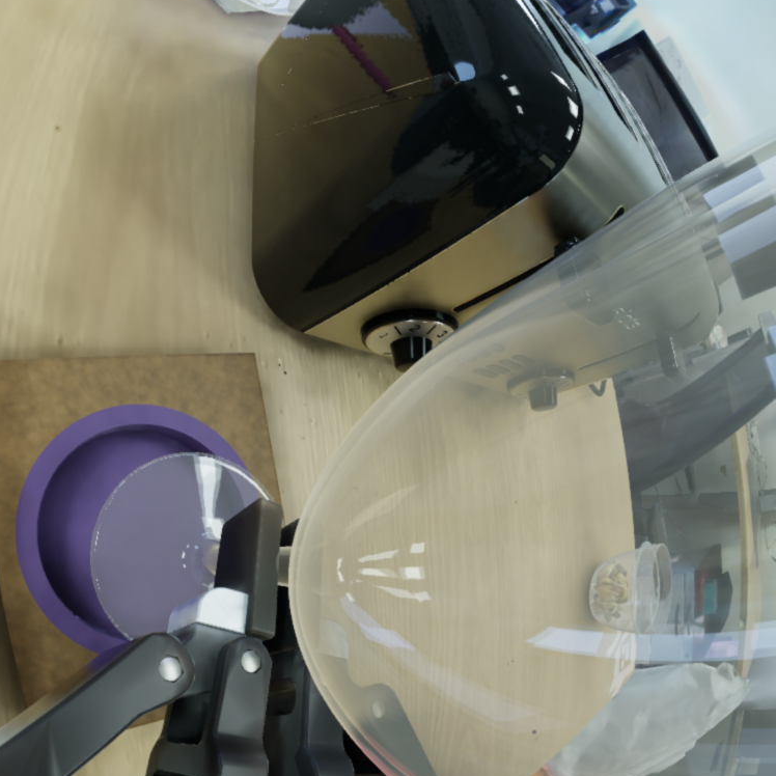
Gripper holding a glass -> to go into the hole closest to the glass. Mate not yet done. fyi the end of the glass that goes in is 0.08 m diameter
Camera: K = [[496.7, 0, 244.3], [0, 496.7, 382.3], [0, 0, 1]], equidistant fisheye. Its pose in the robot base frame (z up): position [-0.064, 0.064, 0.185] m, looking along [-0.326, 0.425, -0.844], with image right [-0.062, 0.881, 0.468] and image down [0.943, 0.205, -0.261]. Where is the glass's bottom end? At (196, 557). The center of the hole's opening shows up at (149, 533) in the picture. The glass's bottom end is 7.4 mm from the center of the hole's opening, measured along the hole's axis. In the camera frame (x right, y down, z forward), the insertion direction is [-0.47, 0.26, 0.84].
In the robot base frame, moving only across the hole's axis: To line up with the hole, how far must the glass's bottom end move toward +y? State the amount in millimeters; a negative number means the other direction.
-16.8

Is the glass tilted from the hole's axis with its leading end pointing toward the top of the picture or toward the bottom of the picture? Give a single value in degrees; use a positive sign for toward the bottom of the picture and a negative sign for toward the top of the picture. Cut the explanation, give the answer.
1

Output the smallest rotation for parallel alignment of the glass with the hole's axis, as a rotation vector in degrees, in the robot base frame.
[-1, 1, 0]

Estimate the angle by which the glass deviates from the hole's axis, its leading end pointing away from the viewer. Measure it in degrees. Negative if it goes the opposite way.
1

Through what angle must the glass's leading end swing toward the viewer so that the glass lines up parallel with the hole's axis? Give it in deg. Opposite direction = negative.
1

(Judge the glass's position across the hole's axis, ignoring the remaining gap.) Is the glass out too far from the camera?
Yes

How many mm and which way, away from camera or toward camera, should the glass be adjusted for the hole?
17.0 mm toward the camera.

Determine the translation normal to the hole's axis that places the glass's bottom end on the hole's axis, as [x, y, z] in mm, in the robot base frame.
[-7.5, -16.8, 0.0]

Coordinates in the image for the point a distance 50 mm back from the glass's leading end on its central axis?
(262, 564)

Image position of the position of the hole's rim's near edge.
(38, 516)

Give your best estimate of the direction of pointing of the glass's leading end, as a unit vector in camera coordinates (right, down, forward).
[-0.46, 0.27, 0.85]

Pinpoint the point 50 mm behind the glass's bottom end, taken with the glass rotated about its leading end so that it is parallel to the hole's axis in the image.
(264, 566)

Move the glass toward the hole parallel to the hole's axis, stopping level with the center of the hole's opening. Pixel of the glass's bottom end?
(189, 556)

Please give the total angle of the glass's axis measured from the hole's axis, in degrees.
1 deg
